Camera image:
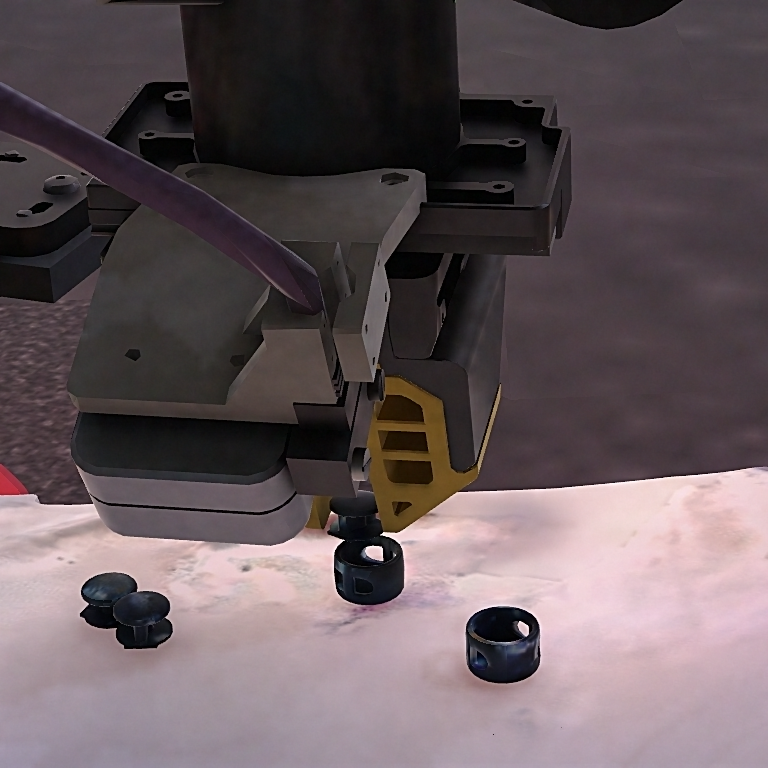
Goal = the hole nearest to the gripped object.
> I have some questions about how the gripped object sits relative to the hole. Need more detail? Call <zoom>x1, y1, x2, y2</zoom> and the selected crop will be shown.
<zoom>310, 460, 470, 620</zoom>
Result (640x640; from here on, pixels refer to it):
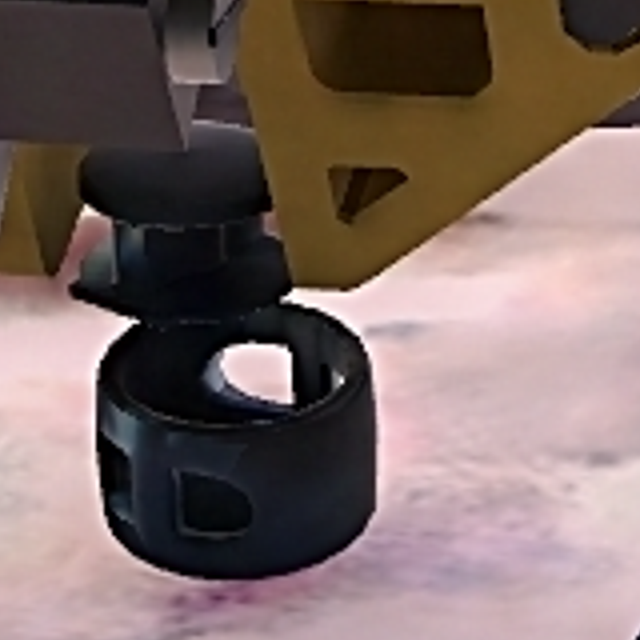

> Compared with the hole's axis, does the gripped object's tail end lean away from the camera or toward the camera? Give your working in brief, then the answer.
If it were straight, the gripped object would be seen about 60° from end-on
It's seen about 66° from end-on
Its tail end leans 66 - 60 = 6° away from the camera, so its lower end points toward the camera
=> away

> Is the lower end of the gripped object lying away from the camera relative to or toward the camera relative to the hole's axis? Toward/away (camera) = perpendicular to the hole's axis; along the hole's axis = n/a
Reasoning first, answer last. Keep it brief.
Lower end at [189, 280], hole at [233, 363]
Gap along the axis ≈ 1.5 mm
Pushed straight in, it lands at [191, 301]
Its miss has a component of 64.0 px away from the camera
Scale that way ≈ 8.66 px/mm
Offset = 64.0 / 8.66 = 7.4 mm
=> away

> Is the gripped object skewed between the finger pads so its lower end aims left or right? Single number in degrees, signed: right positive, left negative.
0

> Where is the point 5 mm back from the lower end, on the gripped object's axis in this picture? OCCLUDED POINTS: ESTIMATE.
[187, 202]

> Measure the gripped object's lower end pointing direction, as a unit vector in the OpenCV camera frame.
[0.02, 0.94, 0.34]

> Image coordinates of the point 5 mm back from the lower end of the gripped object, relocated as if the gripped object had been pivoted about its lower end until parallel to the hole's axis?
[185, 207]

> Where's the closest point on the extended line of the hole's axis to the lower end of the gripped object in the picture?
[232, 341]
